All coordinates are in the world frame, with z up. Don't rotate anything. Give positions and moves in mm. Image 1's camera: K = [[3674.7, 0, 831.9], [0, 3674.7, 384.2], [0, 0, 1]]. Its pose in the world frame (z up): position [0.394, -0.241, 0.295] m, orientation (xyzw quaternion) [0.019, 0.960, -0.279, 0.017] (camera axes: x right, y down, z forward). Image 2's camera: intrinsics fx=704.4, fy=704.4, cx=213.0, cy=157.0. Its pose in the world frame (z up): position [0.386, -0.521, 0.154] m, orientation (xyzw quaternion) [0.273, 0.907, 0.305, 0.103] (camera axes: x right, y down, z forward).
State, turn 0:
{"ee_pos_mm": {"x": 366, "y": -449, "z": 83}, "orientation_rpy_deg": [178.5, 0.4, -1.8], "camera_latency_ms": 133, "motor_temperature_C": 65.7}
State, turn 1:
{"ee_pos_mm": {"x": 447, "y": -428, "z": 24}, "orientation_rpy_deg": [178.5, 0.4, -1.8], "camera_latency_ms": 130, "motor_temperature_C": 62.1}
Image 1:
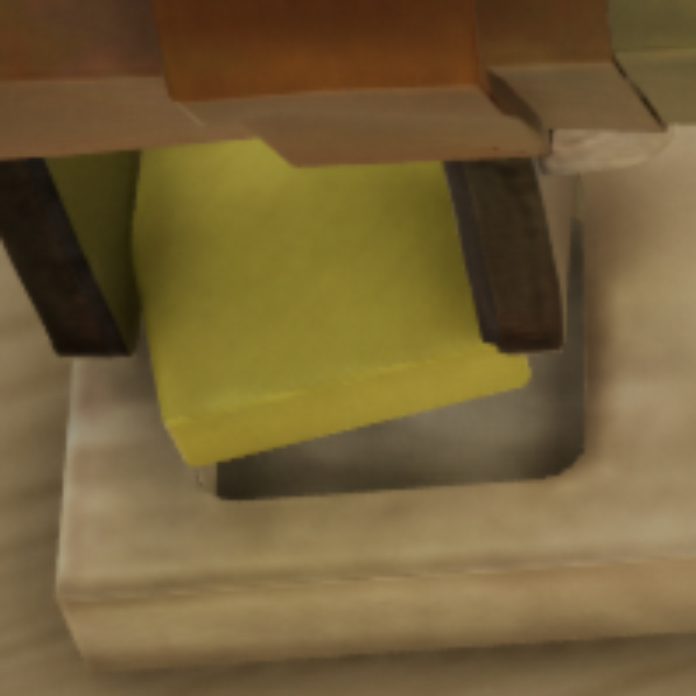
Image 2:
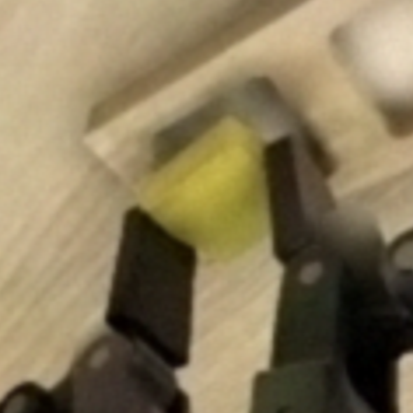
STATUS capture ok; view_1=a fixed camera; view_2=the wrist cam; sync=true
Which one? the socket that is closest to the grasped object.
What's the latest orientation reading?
[178.5, 0.4, -1.8]
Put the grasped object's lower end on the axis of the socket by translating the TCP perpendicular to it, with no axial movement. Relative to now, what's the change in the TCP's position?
{"x": -5, "y": 0, "z": 0}
